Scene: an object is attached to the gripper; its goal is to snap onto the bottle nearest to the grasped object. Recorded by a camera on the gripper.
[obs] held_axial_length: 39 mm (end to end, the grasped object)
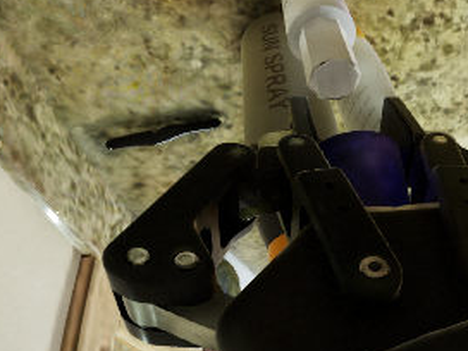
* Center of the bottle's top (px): (334, 79)
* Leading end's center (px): (353, 159)
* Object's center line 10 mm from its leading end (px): (356, 181)
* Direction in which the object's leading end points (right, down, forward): [0.02, -0.68, 0.73]
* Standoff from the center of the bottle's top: 37.7 mm
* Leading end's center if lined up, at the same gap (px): (351, 142)
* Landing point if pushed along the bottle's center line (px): (337, 96)
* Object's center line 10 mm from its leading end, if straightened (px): (358, 180)

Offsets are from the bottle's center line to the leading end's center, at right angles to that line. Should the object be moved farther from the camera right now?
No

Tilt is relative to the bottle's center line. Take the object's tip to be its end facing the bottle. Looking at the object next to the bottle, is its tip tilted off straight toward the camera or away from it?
Its tip is tilted off toward the camera.

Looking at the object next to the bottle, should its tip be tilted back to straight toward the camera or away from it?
Its tip should be tilted back away from the camera.
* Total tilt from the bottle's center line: 6 deg
